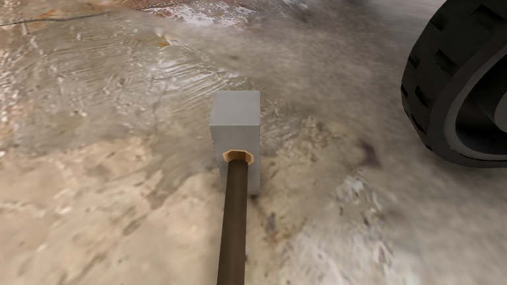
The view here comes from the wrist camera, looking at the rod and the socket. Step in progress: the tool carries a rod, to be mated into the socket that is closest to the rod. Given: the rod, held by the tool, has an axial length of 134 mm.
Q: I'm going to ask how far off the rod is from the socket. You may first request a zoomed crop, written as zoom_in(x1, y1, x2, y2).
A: zoom_in(190, 140, 300, 250)
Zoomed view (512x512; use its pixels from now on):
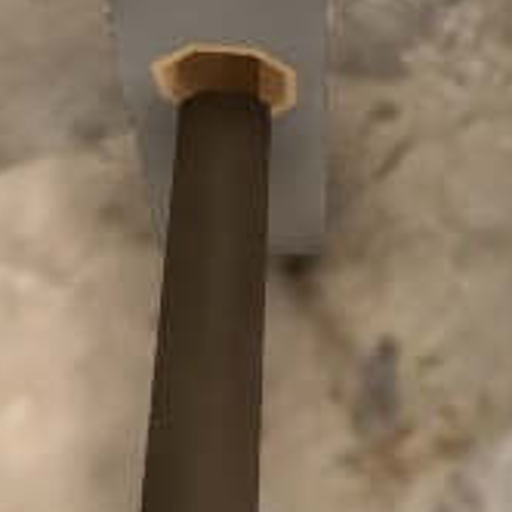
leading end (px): (226, 111)
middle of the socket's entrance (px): (225, 85)
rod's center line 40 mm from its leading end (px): (204, 441)
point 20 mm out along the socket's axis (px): (214, 232)
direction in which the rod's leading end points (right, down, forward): [0.02, -0.78, 0.62]

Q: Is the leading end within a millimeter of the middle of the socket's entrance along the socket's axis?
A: yes
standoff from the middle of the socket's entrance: 0.4 mm
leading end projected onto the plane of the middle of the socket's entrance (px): (226, 109)

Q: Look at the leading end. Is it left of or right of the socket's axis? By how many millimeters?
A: right, 0.3 mm

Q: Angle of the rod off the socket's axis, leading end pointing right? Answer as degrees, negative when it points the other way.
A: -0.3

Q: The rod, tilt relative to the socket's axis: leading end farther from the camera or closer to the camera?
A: closer

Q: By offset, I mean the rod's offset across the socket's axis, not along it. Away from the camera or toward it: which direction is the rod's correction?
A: Toward the camera.

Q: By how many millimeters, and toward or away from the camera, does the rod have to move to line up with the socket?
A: 5.0 mm toward the camera.
